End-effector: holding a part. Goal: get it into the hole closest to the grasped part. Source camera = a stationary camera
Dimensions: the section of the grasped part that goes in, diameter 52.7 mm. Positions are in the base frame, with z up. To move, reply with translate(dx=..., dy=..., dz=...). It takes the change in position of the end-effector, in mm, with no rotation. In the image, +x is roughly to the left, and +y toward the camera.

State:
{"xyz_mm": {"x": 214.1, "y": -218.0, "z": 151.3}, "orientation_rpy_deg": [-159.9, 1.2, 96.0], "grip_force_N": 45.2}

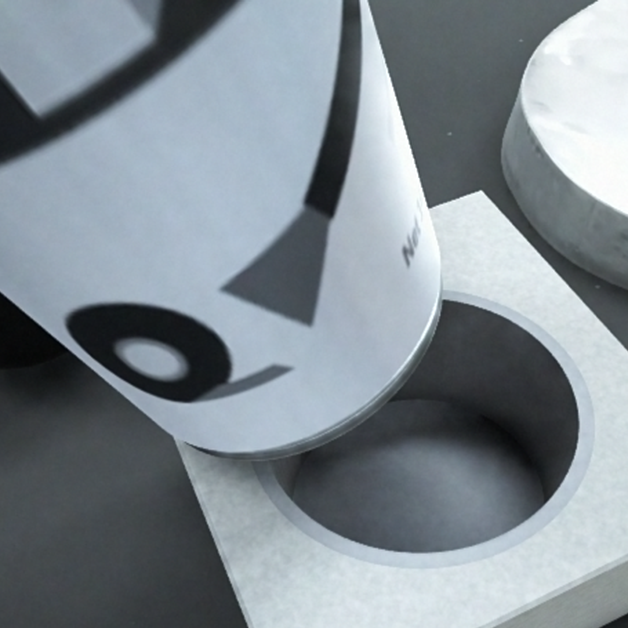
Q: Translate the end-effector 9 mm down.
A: translate(dx=0.0, dy=0.0, dz=-9.0)
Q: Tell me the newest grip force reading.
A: 45.2 N
